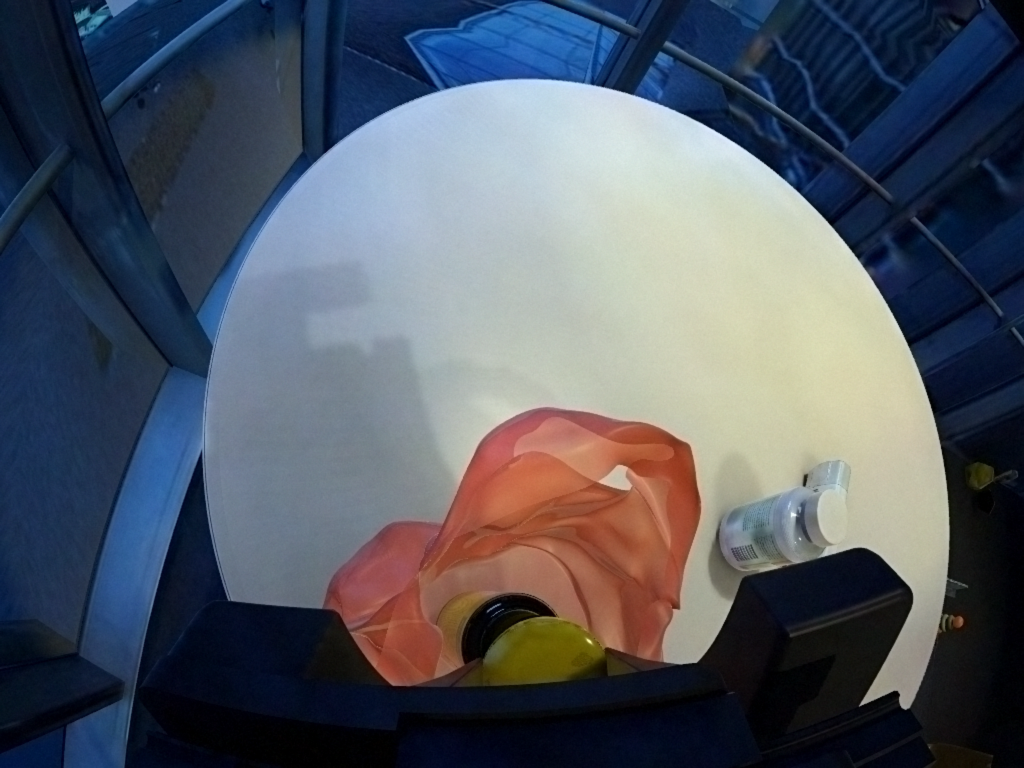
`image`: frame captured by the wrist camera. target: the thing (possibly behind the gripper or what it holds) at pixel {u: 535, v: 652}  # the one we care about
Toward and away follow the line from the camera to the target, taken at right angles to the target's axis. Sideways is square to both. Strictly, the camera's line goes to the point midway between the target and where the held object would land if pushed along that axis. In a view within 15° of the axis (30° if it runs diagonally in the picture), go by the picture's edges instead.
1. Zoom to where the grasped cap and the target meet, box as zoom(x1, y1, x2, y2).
zoom(410, 538, 640, 768)
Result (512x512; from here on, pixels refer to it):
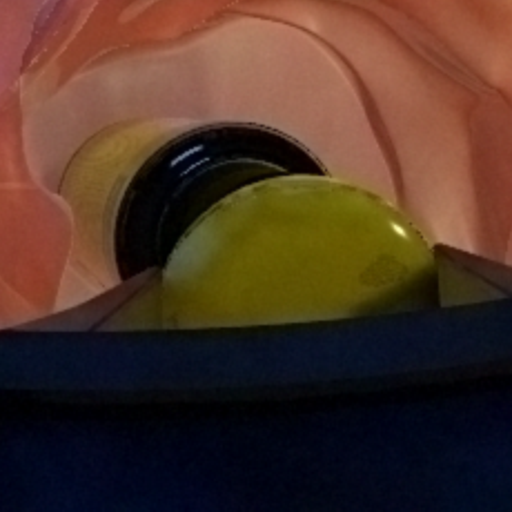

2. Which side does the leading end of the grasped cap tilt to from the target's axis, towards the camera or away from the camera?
away

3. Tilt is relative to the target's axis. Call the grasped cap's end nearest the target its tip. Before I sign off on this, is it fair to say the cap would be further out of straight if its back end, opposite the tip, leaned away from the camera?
No

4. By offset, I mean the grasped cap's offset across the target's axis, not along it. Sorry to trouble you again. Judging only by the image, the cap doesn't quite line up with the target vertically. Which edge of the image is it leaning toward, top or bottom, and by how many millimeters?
Bottom, 6.3 mm

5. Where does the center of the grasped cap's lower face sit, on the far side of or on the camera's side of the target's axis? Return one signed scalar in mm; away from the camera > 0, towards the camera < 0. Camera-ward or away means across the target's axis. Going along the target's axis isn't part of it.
-8.7

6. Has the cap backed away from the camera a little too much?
No

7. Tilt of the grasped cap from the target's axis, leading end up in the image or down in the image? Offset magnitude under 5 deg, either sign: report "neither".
up

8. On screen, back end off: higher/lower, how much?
Lower, 10°

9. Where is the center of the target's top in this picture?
[278, 253]

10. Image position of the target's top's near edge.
[202, 222]

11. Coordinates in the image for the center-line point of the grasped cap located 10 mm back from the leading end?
[302, 316]

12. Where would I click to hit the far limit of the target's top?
[351, 281]

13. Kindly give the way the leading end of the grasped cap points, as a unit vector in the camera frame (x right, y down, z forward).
[0.05, 0.37, 0.93]

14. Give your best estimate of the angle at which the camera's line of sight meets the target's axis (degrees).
22

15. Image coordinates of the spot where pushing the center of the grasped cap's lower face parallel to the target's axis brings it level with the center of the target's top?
[223, 268]
